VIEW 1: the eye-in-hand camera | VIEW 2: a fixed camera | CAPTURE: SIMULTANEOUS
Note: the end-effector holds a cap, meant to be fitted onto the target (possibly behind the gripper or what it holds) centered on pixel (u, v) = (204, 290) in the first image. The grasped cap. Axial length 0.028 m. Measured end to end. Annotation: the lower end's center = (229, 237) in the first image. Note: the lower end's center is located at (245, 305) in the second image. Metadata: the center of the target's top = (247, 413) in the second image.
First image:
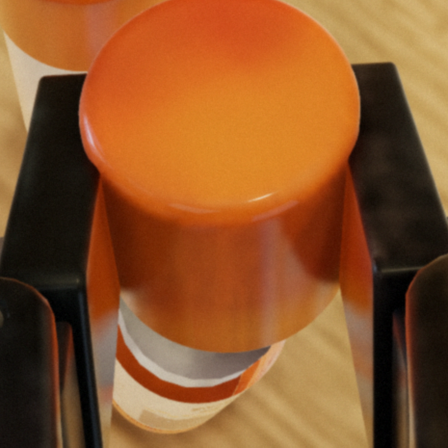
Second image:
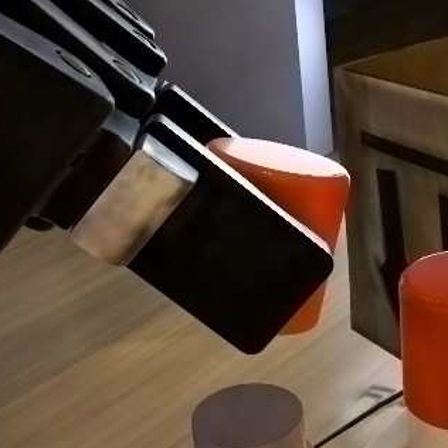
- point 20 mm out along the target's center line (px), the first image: (217, 263)
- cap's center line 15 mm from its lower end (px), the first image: (225, 165)
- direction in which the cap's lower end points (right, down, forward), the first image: [0.01, 0.63, 0.78]
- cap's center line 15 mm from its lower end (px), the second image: (263, 226)
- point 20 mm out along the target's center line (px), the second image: (235, 320)
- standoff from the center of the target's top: 23.5 mm
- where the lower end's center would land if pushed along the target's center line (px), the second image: (258, 415)
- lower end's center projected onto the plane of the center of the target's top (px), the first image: (212, 273)
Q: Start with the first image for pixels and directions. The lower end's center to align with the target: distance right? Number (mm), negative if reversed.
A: -0.9
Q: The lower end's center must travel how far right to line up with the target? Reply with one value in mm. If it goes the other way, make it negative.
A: -0.9
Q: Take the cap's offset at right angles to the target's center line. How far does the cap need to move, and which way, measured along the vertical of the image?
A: 2.2 mm toward the bottom
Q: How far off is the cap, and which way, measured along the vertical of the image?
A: 2.2 mm toward the top
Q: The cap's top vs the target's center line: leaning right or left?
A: left
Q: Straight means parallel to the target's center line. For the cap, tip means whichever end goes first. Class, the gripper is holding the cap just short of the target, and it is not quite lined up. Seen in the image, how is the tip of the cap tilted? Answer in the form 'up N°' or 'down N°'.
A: down 18°
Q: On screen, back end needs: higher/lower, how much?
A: Lower, 18°
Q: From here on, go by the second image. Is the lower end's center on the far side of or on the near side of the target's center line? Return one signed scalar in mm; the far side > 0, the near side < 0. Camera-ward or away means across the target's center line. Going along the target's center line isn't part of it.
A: -1.1
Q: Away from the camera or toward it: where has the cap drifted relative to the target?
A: Toward it
